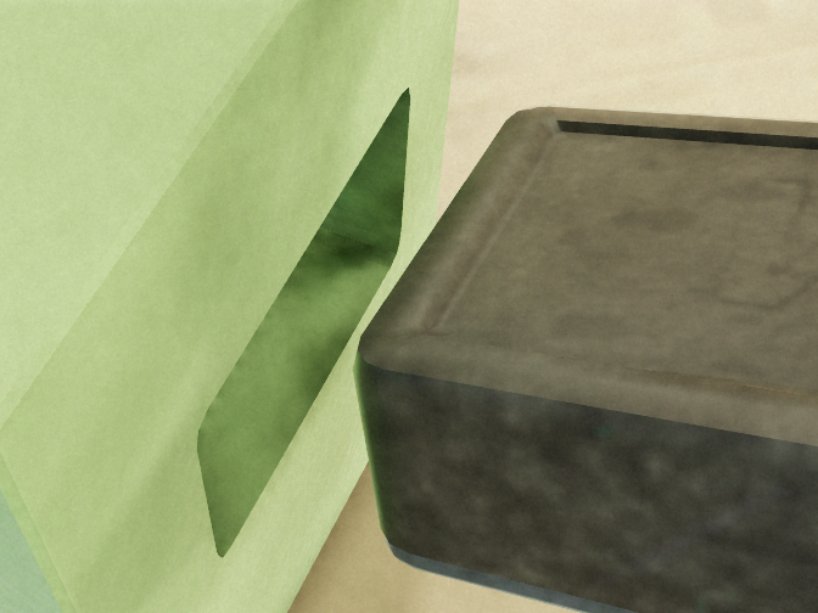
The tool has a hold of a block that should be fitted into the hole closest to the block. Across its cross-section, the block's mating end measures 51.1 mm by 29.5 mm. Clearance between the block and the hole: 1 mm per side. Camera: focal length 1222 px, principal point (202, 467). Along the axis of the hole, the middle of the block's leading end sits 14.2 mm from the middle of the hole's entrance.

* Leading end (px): (443, 321)
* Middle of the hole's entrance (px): (313, 327)
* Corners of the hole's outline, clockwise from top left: (412, 76), (399, 251), (219, 566), (193, 432)
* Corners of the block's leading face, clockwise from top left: (509, 103), (518, 299), (373, 552), (338, 352)
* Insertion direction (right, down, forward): [-0.88, -0.37, 0.31]
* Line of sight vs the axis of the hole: 74.5°
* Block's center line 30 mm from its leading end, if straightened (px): (707, 416)
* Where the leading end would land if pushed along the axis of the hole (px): (330, 280)
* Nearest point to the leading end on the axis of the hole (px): (425, 368)

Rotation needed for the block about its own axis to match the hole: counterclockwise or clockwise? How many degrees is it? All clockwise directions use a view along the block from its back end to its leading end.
Counterclockwise, 12.3°

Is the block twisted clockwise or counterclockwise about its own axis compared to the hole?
Clockwise

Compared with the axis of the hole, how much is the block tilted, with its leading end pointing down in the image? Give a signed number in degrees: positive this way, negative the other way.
+10.3

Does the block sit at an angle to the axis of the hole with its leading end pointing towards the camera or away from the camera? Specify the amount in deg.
Away, 10.1°

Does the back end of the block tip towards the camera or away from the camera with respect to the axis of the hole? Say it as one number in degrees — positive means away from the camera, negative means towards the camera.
-10.1

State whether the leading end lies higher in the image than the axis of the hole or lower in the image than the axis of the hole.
Higher
